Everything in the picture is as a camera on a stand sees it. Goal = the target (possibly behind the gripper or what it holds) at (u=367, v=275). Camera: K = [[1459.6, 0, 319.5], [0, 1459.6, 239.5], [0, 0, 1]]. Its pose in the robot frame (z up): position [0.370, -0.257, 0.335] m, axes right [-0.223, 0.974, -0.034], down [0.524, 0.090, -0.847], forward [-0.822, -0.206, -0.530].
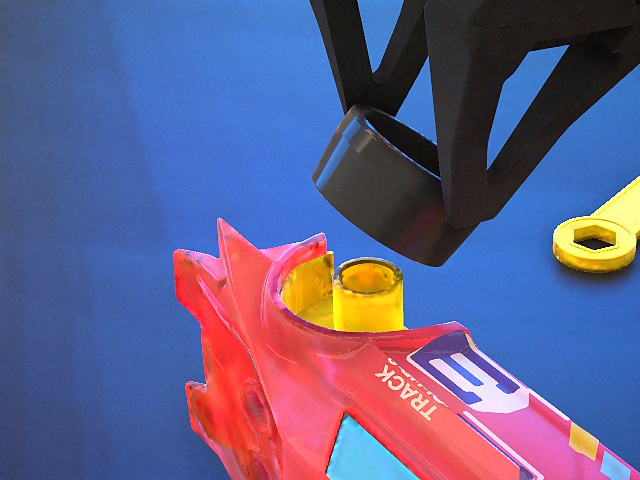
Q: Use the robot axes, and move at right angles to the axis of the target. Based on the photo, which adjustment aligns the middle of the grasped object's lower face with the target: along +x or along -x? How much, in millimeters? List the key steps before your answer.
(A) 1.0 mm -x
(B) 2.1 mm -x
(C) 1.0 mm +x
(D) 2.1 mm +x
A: Move right ≈ -3.1 mm, along [-0.20, 0.98, 0.00]
Move to the far side ≈ -1.5 mm, along [-0.98, -0.20, 0.00]
x: -3.1 × -0.2 + -1.5 × -0.98 = 2.1 mm
=> D

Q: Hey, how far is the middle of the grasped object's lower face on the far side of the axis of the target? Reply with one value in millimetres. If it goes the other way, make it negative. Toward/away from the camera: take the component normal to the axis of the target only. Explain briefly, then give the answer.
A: Lower end at [377, 219], target at [367, 275]
Gap along the axis ≈ 17.7 mm
Pushed straight on, it lands at [378, 272]
Its miss has a component of 3.0 px to the far side
Scale that way ≈ 1.95 px/mm
Offset = 3.0 / 1.95 = 1.5 mm
=> 1.5

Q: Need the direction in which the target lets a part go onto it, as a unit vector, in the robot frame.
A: [0.00, 0.00, -1.00]

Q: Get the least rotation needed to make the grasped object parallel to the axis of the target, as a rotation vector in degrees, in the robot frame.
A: [32, 20, 0]

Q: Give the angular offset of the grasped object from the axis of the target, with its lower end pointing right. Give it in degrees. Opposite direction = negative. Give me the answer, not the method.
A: -35

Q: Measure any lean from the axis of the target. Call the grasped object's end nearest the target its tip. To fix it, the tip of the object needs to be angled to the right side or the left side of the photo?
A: It needs to be angled to the right side.

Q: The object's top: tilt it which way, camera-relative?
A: Toward the camera.

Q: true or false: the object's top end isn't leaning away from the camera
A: false

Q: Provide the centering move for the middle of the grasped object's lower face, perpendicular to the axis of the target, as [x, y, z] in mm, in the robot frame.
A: [2.1, -2.8, 0.0]
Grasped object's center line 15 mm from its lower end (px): [408, 175]
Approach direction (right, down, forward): [0.03, 0.85, 0.53]
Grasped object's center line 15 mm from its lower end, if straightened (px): [377, 172]
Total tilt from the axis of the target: 37 deg
